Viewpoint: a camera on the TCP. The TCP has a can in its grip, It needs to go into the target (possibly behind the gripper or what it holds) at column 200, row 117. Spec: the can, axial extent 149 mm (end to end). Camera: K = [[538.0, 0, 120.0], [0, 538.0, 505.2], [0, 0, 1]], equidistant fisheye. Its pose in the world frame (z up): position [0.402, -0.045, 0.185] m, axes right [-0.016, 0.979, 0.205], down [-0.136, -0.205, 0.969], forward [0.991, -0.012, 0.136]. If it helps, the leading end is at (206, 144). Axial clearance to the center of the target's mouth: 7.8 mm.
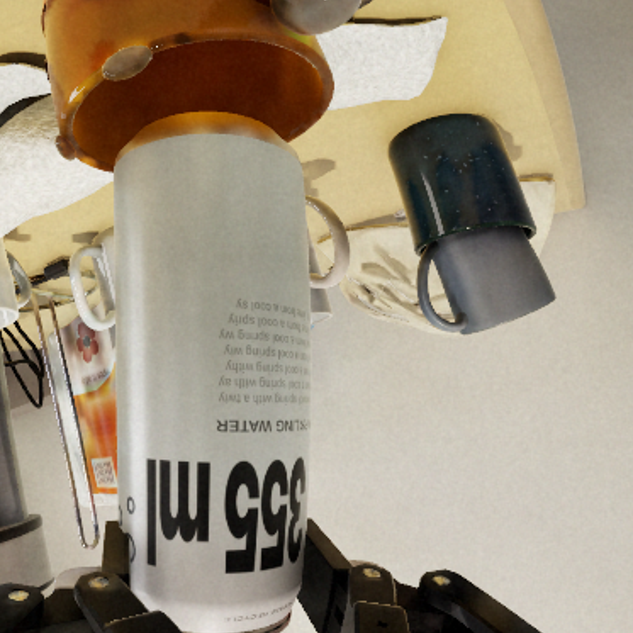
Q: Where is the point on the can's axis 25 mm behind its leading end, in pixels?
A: (209, 215)

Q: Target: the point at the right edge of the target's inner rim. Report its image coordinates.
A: (323, 93)

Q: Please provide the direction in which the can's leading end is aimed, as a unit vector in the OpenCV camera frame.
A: [-0.01, -0.98, -0.20]

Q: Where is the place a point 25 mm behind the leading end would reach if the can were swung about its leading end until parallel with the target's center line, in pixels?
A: (226, 212)

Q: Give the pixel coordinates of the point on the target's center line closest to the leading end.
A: (206, 137)

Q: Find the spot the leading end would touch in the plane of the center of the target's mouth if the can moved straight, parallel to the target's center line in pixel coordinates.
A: (200, 124)

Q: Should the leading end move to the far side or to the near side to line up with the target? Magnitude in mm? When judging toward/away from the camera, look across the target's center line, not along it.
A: 5 mm to the near side

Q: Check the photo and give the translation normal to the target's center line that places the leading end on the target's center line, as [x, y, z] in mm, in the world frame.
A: [-4.8, -0.7, 0.0]

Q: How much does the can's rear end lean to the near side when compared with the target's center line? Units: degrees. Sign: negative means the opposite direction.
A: 0

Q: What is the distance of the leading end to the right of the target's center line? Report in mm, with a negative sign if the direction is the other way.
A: -1

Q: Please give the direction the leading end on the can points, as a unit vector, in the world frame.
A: [-0.07, 0.19, -0.98]

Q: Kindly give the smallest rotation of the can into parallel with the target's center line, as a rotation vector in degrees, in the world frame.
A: [-11, -4, 0]

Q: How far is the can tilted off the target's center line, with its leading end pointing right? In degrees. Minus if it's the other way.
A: 12

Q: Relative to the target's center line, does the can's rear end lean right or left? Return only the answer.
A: Left
